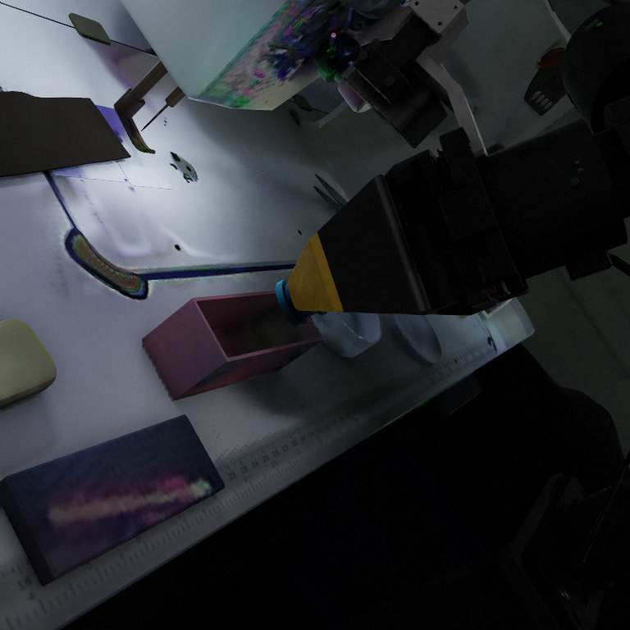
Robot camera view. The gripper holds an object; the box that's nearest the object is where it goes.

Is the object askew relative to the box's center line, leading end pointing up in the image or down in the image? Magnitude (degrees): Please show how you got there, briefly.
Leading end at [288, 304]
10 mm back along its center line: [306, 296]
If it were straight, that would be at [303, 293]
The difference has a component of 3.9 px down in the image
At about 2.08 px/mm, that's 3.9 / 2.08 = 1.9 mm
Its tail end leans asin(1.9 / 10) = 11° that way, so its leading end points up in the image
Final answer: Up, 11°
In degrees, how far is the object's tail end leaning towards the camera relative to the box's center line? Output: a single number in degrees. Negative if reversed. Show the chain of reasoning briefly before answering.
If it were straight, the object would be seen about 64° from end-on
It's seen about 70° from end-on
Its tail end leans 70 - 64 = 6° farther from the camera, so its leading end points closer to the camera
Final answer: -6
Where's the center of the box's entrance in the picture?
[264, 320]
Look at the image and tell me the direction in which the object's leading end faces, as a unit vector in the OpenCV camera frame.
[-0.86, 0.40, 0.33]
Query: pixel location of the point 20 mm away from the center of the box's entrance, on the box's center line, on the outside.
[294, 298]
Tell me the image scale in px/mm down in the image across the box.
2.0
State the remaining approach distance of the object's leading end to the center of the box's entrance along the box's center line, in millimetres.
14.9 mm
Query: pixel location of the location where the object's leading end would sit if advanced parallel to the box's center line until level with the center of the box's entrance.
[267, 320]
